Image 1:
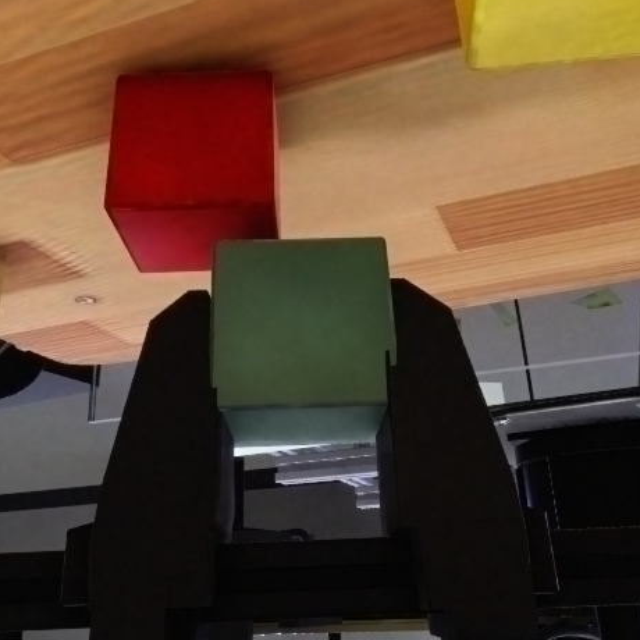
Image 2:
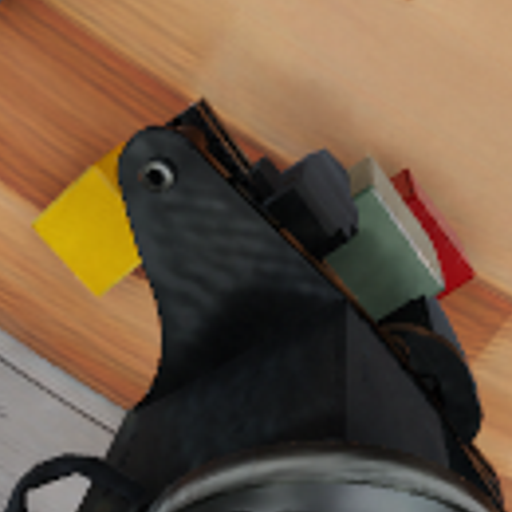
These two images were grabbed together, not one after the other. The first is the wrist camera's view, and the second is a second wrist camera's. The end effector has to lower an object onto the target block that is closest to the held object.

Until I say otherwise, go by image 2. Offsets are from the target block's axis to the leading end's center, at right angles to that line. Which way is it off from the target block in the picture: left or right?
Left
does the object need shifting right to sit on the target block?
yes
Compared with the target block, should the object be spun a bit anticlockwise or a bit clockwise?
anticlockwise
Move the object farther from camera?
Yes
